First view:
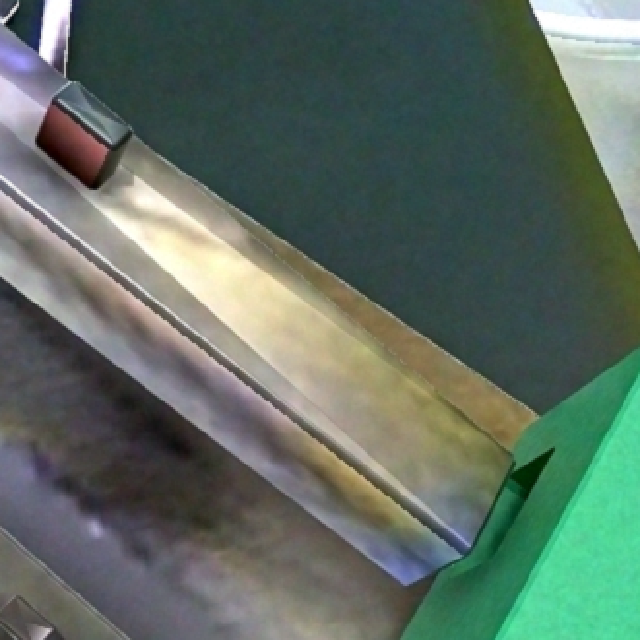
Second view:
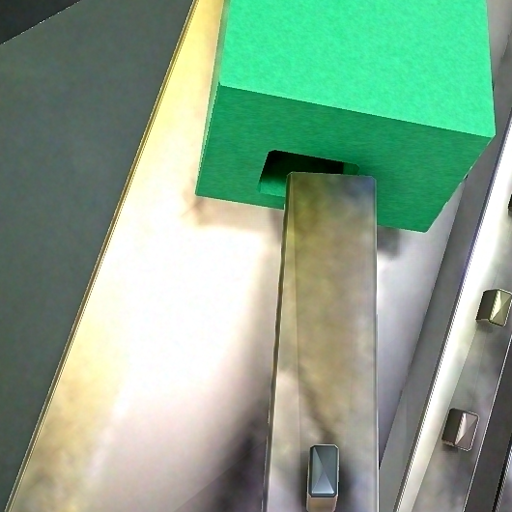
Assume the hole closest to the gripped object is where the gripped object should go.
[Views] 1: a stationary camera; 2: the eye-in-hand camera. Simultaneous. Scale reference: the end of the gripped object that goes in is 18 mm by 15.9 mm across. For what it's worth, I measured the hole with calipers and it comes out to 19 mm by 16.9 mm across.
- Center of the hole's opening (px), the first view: (499, 514)
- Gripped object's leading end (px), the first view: (465, 524)
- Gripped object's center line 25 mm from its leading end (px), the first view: (318, 407)
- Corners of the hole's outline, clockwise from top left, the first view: (504, 478), (557, 444), (493, 557), (443, 581)
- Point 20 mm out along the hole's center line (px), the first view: (381, 428)
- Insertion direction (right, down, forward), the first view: [0.79, 0.57, 0.20]
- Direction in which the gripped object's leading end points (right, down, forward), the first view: [0.75, 0.60, 0.29]
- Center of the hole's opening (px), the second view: (306, 179)
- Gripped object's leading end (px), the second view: (330, 194)
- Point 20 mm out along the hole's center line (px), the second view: (301, 263)
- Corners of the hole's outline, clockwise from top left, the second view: (269, 148), (361, 165), (340, 206), (255, 192)
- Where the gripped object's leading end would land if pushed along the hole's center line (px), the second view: (330, 179)
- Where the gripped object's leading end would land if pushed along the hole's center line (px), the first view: (487, 540)
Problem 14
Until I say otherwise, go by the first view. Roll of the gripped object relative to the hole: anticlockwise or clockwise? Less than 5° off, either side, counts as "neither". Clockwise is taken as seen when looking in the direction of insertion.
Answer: Anticlockwise
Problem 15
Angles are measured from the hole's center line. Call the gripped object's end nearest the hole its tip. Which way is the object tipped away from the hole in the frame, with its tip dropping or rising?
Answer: dropping
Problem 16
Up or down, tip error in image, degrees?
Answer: Down 3°
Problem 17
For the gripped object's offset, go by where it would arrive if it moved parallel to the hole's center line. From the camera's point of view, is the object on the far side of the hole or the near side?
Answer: The near side
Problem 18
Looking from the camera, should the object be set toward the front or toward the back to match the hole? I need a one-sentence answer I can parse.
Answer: It should be set toward the back.
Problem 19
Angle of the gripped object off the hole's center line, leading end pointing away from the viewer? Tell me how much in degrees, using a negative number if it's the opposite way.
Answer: +5
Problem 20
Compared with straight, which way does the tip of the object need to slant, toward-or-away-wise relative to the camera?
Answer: Toward the camera
